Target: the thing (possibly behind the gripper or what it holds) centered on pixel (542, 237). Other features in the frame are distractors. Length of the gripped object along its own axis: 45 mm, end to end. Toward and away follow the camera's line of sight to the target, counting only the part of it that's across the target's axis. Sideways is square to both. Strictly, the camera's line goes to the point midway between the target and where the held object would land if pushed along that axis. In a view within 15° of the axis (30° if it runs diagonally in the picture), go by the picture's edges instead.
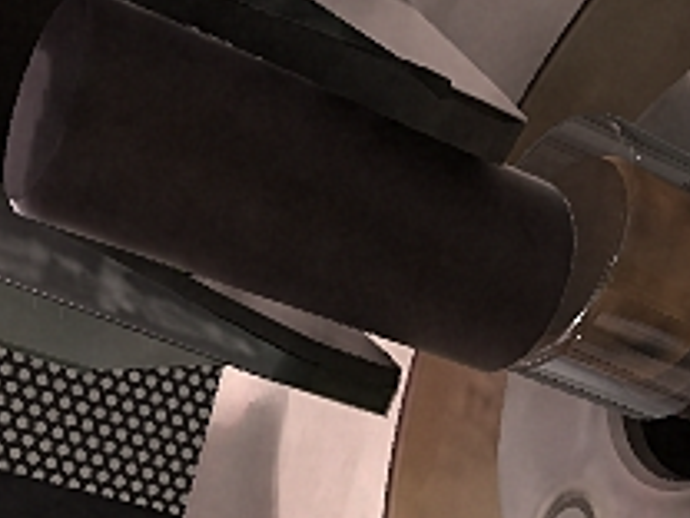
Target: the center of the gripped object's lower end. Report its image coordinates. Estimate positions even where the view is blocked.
(517, 280)

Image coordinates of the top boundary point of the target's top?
(595, 109)

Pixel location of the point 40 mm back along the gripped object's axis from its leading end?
(103, 121)

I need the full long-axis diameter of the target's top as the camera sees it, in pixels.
271 px

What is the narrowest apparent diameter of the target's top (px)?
137 px

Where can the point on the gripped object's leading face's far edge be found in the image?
(473, 260)

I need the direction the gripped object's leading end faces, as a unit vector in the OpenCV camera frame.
[0.82, 0.21, 0.53]

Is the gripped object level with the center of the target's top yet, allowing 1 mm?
yes

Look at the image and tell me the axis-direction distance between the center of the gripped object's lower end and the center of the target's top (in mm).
0.6 mm

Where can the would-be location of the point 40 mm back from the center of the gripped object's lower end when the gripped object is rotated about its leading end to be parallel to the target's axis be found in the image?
(107, 109)

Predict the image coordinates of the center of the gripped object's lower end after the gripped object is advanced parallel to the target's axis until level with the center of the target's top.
(522, 282)

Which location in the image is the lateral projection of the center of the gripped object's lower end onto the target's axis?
(537, 235)

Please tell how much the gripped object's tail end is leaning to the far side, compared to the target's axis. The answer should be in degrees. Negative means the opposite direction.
0.0

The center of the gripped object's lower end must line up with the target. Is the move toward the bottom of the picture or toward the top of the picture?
up

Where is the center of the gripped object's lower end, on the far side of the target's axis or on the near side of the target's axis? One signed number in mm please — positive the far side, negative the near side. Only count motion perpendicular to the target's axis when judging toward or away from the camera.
0.1

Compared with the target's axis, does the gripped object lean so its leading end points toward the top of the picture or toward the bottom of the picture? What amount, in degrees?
up, 1.3°
